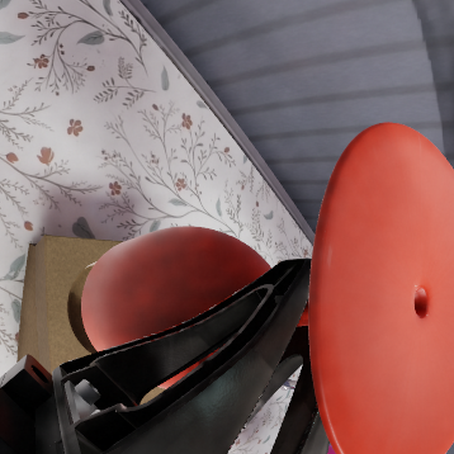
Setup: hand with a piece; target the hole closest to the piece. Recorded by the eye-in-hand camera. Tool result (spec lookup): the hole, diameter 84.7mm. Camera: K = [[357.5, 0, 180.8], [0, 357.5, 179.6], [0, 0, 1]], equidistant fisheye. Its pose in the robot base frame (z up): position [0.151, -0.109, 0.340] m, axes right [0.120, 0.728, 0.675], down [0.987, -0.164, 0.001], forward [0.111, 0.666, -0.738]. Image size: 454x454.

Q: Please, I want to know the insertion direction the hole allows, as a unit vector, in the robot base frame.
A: [0.42, 0.00, -0.91]
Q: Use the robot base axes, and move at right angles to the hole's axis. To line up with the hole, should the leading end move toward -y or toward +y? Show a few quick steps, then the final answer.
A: Move toward the bottom of the picture ≈ -3.4 mm, along [0.90, -0.14, 0.42]
Move away from the viewer ≈ 16.3 mm, along [0.13, 0.99, 0.06]
y: -3.4 × -0.14 + 16.3 × 0.99 = 16.6 mm
Answer: +y
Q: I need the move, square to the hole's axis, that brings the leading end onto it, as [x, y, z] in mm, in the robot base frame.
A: [-0.9, 16.7, -0.4]
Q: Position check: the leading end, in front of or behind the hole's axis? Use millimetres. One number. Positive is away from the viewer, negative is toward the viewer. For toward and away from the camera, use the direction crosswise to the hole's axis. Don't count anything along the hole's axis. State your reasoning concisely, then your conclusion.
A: Leading end at [151, 306], hole at [119, 309]
Gap along the axis ≈ 76.8 mm
Pushed straight in, it lands at [101, 318]
Its miss has a component of 19.0 px toward the viewer
Scale that way ≈ 1.16 px/mm
Offset = 19.0 / 1.16 = 16.4 mm
Answer: -16.4
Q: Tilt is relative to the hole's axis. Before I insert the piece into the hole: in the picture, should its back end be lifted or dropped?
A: Lifted
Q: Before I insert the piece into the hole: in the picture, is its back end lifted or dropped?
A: Dropped
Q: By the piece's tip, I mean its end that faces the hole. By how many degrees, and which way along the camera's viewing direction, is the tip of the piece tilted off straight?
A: 13° away from the camera
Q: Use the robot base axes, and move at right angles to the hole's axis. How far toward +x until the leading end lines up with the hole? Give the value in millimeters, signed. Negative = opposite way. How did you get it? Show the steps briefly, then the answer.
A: Move toward the bottom of the picture ≈ -3.4 mm, along [0.90, -0.14, 0.42]
Move away from the viewer ≈ 16.3 mm, along [0.13, 0.99, 0.06]
x: -3.4 × 0.9 + 16.3 × 0.13 = -0.9 mm
Answer: -0.9
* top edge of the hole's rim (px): [105, 258]
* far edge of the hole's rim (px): [162, 298]
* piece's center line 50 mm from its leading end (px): [187, 308]
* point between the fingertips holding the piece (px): [321, 287]
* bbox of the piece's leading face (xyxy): [80, 237, 213, 374]
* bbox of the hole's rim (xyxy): [67, 258, 164, 362]
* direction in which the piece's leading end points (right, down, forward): [-0.41, 0.30, 0.86]
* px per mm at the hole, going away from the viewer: 1.1
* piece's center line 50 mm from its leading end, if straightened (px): [203, 292]
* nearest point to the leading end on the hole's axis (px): [171, 295]
